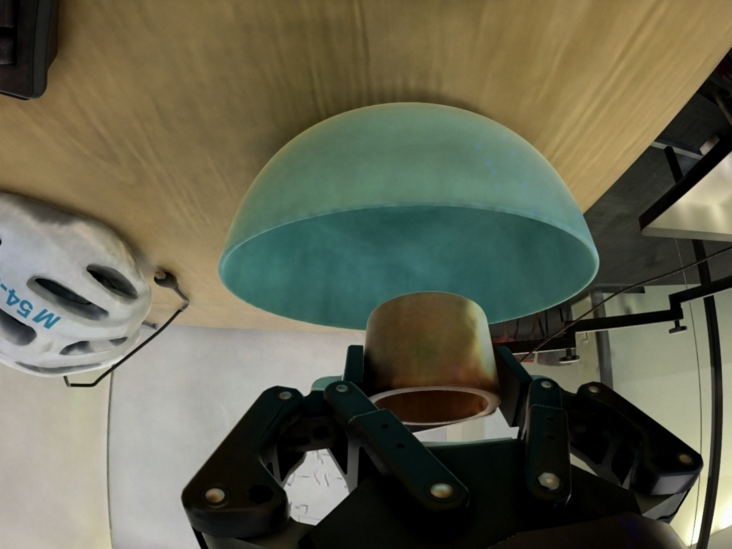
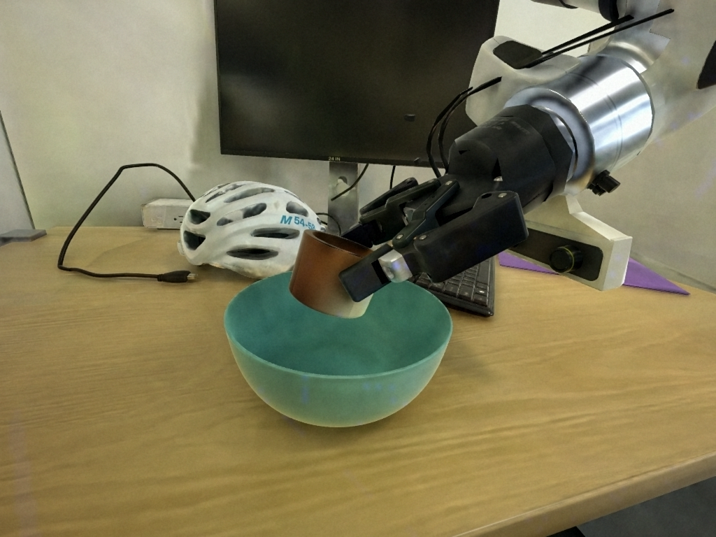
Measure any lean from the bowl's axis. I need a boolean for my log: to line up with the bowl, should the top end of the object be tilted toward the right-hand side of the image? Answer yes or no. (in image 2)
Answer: no
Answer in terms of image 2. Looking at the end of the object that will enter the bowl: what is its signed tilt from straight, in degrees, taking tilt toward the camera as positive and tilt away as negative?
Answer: 6°
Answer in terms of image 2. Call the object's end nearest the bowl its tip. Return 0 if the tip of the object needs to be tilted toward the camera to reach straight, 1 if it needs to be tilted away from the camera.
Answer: 1
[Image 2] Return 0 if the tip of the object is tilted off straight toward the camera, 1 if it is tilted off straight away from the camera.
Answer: 0
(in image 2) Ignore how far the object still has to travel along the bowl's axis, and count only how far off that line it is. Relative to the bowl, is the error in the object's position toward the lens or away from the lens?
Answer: Toward the lens
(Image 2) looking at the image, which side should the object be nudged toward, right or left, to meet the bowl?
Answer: right
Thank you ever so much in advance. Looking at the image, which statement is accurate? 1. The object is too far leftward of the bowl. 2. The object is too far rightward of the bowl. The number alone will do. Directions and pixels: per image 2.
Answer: 1
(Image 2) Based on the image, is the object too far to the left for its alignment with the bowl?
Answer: Yes
